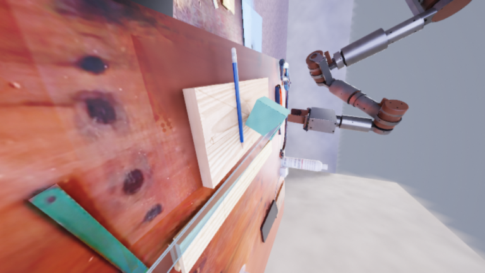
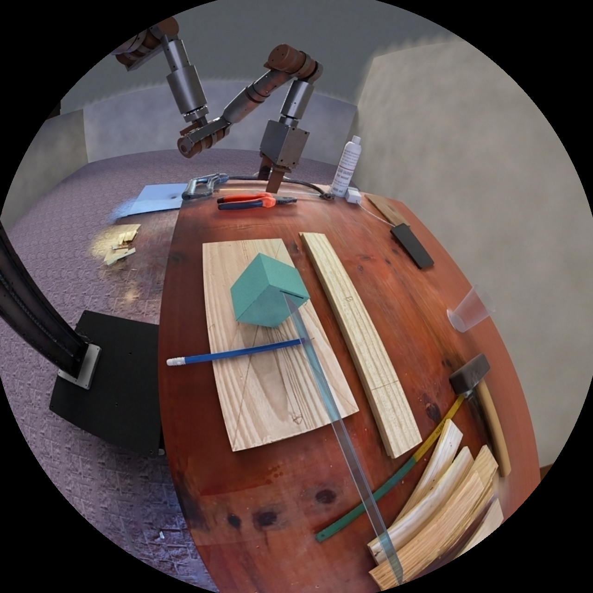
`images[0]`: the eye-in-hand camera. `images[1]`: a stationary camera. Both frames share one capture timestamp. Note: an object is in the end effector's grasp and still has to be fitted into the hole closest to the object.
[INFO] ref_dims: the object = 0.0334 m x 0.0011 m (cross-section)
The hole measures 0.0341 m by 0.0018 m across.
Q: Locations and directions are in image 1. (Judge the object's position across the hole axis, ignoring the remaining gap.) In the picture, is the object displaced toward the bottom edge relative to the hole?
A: No

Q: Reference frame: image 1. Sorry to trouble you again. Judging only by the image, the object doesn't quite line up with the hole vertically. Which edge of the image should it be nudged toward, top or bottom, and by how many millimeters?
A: Bottom, 2 mm

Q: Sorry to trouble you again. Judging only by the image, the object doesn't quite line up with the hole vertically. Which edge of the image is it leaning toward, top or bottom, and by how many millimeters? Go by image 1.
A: Top, 2 mm

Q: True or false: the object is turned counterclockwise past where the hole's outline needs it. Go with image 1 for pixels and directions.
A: False

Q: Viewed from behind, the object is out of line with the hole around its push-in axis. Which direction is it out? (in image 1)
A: Clockwise

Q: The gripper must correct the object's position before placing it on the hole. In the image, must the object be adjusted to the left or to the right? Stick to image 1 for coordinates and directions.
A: To the right

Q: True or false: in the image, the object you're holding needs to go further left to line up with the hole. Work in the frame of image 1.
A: False

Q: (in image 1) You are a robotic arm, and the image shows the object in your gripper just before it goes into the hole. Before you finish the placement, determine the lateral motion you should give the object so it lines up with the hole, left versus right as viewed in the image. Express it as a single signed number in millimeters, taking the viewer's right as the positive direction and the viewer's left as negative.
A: +4 mm
